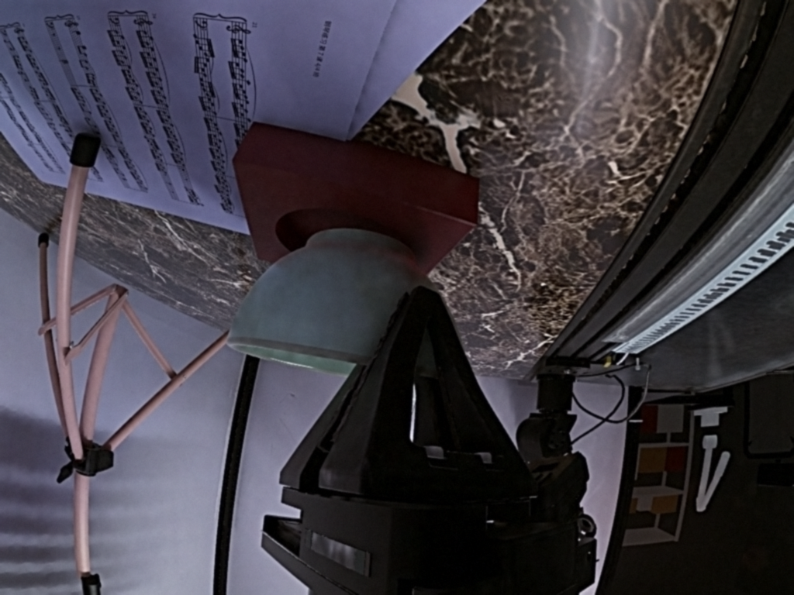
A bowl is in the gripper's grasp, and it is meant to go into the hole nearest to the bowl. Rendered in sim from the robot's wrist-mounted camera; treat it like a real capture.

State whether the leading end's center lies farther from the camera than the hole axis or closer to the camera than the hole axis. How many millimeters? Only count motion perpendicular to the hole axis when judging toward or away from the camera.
closer, 5 mm
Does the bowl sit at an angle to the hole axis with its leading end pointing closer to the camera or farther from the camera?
closer
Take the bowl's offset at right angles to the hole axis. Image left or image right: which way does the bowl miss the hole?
Image right
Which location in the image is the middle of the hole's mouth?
[341, 247]
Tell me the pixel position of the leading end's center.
[360, 252]
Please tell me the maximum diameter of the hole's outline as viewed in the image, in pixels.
139 px
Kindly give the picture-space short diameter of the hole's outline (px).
60 px
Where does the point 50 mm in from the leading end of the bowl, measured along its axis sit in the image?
[346, 346]
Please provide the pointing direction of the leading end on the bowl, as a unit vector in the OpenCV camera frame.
[0.12, -0.95, 0.28]
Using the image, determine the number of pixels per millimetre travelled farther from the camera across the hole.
0.8
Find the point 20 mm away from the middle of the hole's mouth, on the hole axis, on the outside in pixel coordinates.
[333, 280]
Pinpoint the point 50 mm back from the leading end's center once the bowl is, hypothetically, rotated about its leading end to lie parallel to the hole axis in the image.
[340, 344]
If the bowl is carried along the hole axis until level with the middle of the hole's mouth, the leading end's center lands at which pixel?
[361, 247]
